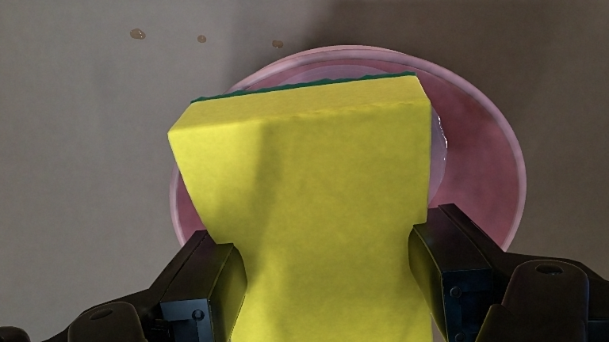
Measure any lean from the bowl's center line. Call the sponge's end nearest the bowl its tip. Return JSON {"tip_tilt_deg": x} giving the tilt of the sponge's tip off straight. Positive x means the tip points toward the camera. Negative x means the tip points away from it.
{"tip_tilt_deg": -4.6}

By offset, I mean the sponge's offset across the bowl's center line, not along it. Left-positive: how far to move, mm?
-9.3 mm

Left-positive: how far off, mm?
9.3 mm

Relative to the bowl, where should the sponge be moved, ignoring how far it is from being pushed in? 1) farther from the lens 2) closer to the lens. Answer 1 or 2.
1

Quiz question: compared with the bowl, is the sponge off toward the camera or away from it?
Toward it
